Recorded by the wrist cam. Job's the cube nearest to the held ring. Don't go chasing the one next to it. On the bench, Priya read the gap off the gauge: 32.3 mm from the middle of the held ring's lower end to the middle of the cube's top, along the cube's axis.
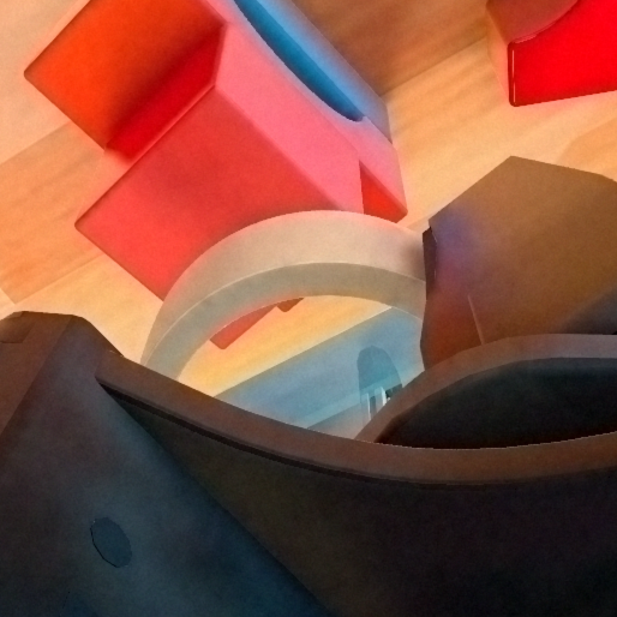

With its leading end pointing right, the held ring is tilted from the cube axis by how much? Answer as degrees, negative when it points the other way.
1
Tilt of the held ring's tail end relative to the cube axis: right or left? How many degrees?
Left, 1 degree
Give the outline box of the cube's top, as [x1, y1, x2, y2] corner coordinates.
[68, 84, 367, 354]
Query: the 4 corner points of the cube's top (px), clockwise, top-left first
(68, 227), (214, 84), (367, 234), (222, 354)
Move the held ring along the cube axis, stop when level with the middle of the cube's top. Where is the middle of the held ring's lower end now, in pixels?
(320, 247)
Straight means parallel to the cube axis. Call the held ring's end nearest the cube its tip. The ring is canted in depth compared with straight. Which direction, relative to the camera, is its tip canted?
Away from the camera
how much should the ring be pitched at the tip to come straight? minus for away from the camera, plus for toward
+8°
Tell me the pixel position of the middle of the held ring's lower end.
(324, 380)
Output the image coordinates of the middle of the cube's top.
(218, 230)
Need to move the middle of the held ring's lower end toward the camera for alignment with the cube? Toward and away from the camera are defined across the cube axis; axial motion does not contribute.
Yes
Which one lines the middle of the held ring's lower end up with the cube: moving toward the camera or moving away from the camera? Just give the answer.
Toward
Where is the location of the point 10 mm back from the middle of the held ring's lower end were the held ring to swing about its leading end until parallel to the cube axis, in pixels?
(325, 434)
